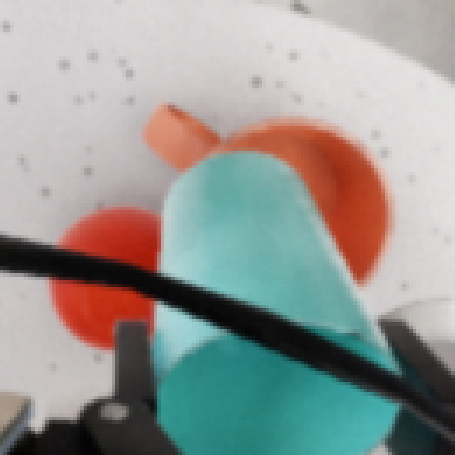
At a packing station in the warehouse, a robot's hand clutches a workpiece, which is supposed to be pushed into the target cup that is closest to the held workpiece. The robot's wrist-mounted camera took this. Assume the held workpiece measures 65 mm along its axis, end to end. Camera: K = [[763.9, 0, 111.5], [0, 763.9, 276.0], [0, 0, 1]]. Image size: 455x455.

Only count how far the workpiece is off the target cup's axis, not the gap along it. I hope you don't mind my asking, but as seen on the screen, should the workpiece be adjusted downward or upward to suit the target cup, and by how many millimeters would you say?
Downward, 7.1 mm
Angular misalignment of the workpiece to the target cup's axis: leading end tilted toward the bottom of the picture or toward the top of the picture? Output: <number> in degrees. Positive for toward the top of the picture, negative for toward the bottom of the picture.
22
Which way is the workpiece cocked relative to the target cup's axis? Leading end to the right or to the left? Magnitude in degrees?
5° left
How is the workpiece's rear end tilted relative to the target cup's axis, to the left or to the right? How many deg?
5° right
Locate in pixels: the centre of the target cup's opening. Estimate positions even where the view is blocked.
x=286, y=224
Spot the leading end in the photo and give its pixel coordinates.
x=236, y=210
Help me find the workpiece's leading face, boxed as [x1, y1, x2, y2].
[163, 148, 309, 265]
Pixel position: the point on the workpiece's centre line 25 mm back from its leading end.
x=247, y=274
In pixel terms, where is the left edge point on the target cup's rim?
x=187, y=221
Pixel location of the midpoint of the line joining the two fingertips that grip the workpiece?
x=254, y=350
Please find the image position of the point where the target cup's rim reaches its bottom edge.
x=279, y=315
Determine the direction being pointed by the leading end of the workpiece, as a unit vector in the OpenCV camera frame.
[0.02, -0.65, 0.76]
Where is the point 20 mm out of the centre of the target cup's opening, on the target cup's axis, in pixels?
x=295, y=245
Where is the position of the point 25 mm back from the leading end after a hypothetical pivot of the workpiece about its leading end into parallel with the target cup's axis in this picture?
x=241, y=238
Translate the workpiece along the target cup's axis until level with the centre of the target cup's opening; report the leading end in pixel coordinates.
x=233, y=197
